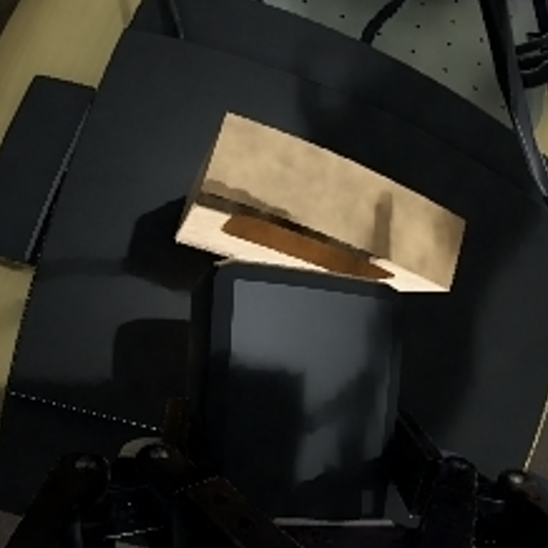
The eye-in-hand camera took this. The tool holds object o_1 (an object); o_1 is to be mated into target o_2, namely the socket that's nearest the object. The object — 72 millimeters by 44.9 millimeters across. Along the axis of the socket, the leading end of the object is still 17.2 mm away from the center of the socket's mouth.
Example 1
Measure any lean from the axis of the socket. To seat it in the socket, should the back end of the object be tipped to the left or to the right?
left
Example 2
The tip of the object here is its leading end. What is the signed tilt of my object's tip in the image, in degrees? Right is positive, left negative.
-13.2°
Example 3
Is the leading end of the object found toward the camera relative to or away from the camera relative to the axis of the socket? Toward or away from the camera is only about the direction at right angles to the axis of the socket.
Toward
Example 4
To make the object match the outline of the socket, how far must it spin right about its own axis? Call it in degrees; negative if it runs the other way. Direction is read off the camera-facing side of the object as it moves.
-0.2
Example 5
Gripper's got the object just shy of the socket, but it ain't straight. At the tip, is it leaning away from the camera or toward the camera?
Away
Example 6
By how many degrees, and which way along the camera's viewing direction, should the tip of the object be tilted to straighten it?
2.4° toward the camera
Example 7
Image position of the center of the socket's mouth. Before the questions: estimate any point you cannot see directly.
[305, 250]
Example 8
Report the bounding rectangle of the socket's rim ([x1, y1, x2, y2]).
[215, 211, 403, 281]
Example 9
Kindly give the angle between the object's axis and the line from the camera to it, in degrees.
78.7°
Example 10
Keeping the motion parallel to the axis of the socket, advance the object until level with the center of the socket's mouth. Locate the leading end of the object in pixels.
[309, 232]
